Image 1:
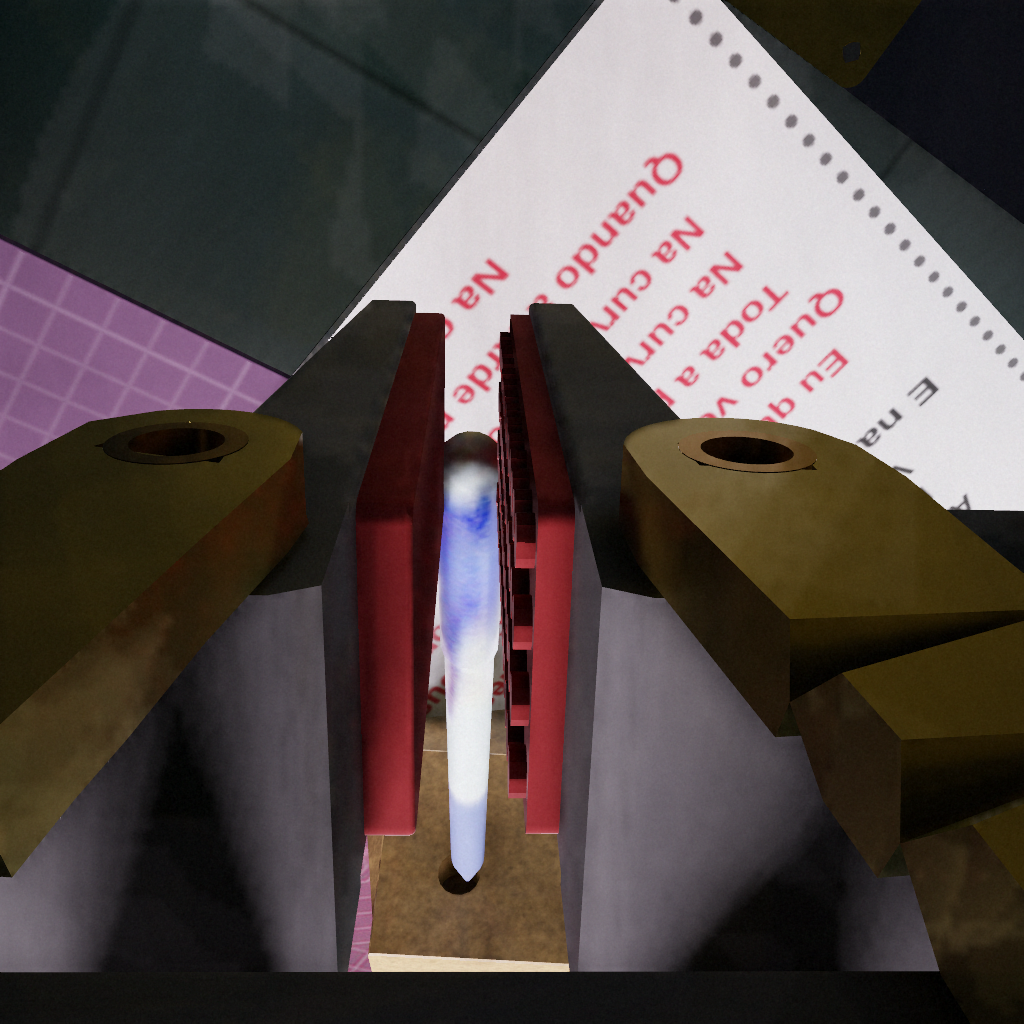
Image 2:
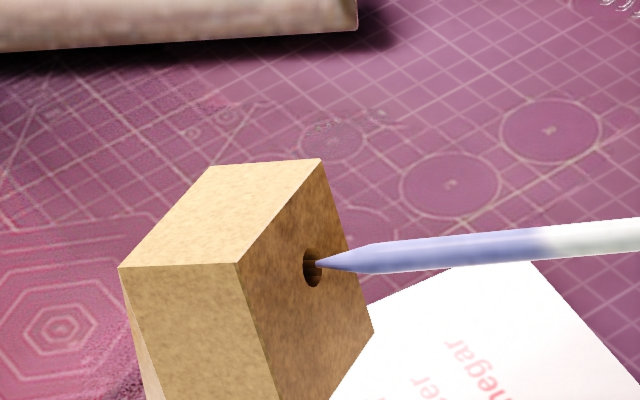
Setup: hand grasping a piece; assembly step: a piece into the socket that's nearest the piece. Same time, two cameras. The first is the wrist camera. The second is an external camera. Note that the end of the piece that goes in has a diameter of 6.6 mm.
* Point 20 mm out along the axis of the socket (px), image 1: x=458, y=840
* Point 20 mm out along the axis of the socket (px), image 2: x=390, y=263
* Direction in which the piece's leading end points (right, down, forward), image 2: [-0.86, 0.10, 0.50]
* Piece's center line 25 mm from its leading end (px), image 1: x=467, y=841
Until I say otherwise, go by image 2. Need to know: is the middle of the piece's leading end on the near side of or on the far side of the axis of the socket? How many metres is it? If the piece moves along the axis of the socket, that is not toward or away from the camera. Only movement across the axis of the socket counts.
Near side, 0.0027 m
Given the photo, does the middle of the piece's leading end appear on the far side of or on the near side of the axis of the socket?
Near side
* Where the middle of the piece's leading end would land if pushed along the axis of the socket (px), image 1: x=467, y=881
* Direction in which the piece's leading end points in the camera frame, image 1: [-0.04, 0.58, 0.81]
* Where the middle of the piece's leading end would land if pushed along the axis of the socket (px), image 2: x=306, y=264
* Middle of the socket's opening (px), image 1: x=458, y=873
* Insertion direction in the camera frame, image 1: [-0.04, 0.62, 0.78]
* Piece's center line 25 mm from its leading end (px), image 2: x=414, y=255
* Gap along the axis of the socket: 0.0026 m
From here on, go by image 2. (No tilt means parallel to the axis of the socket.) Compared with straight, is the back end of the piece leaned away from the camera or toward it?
Toward the camera
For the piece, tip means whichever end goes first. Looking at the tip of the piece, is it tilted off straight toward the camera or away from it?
Away
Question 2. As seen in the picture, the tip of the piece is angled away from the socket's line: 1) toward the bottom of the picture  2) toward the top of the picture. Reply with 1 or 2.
1
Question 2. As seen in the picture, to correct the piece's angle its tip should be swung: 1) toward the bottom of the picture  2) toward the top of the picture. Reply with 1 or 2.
2
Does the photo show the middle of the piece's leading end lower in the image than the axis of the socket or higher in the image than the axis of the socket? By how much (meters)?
Higher, 0.0005 m
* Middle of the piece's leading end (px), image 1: x=467, y=877
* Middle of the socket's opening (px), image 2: x=312, y=266
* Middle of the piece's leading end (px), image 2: x=316, y=264
